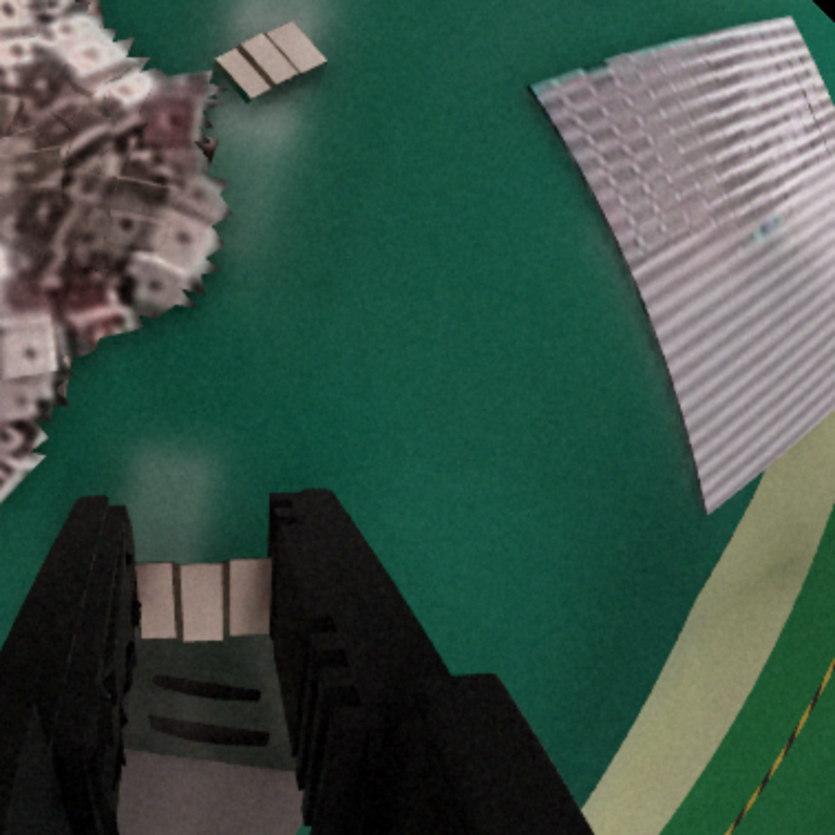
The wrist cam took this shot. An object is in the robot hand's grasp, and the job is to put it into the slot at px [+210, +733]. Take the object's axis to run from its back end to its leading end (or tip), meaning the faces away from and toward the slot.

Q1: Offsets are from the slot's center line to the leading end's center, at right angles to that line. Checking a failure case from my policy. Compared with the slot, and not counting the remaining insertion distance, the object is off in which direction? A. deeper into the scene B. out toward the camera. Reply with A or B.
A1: B
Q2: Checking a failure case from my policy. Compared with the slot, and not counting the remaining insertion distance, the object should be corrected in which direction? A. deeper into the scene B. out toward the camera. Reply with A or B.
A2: A
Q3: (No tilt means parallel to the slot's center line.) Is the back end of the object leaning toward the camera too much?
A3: Yes
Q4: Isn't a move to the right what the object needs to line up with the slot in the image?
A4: Yes
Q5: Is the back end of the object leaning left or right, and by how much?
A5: Left, 12°
